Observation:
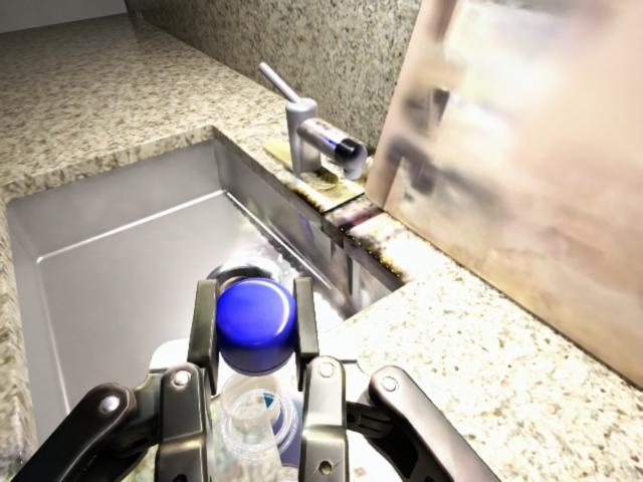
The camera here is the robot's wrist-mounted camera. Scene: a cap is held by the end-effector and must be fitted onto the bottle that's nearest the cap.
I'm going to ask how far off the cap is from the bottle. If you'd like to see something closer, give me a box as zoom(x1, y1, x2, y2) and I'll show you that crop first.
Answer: zoom(160, 220, 390, 450)
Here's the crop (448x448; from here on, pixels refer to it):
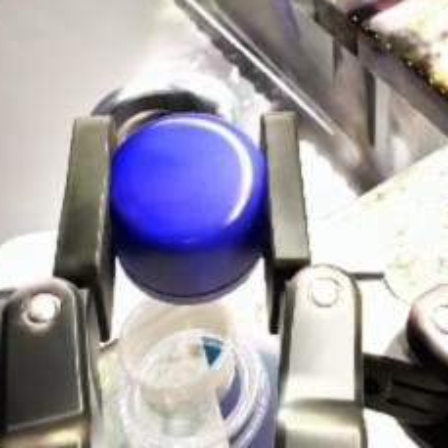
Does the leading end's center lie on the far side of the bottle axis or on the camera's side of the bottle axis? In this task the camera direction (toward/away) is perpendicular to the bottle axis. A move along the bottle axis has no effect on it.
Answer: far side
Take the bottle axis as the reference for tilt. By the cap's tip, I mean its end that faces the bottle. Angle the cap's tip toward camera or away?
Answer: toward
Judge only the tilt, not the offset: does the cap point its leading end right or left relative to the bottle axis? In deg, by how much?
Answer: 3° left
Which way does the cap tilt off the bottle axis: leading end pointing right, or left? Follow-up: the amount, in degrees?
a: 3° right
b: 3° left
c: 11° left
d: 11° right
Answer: b
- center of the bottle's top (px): [176, 335]
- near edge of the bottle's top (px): [189, 389]
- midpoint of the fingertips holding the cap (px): [187, 148]
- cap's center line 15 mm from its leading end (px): [188, 195]
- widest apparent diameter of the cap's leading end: 153 px
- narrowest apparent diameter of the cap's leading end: 134 px
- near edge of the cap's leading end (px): [211, 302]
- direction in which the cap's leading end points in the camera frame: [-0.06, 0.67, 0.74]
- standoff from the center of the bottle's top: 24.3 mm
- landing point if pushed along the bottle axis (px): [208, 300]
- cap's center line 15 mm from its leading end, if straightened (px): [181, 185]
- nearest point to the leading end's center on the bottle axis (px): [156, 269]
